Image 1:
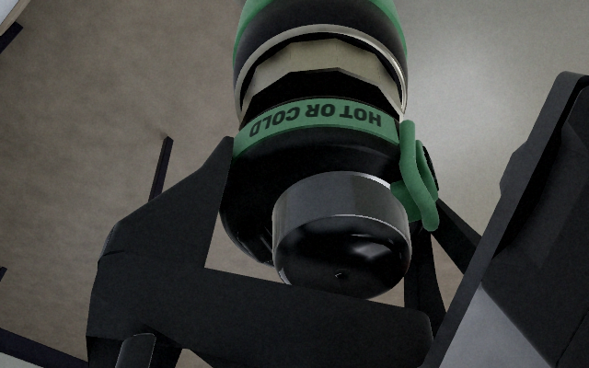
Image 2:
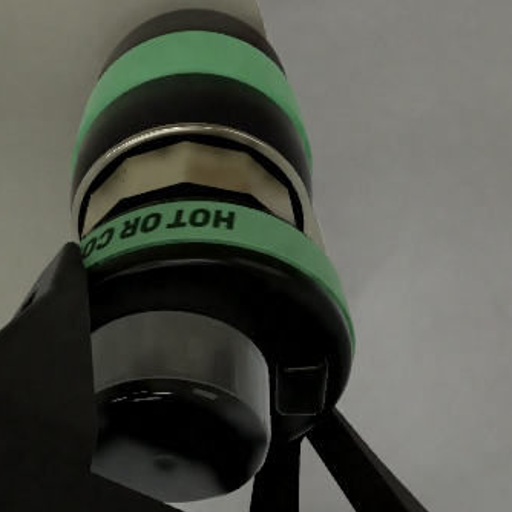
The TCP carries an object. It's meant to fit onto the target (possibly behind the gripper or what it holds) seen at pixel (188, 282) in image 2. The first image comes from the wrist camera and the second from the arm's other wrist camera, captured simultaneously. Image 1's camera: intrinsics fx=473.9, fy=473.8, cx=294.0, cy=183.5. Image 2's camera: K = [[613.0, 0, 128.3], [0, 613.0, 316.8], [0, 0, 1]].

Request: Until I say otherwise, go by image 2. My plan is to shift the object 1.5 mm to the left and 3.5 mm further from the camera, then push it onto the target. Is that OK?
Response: Yes. It's already straight, so go ahead.
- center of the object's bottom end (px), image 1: (321,173)
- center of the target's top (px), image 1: (321,139)
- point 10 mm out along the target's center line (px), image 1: (322,155)
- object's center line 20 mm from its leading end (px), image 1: (322,212)
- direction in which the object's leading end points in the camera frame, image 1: [0.02, -0.70, 0.71]
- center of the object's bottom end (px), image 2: (193,311)
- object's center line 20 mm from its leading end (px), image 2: (193,368)
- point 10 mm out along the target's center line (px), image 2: (187,306)
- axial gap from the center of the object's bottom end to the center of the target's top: 15.8 mm
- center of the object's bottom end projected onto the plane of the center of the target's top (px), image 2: (193,272)
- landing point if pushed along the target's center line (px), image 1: (320,146)
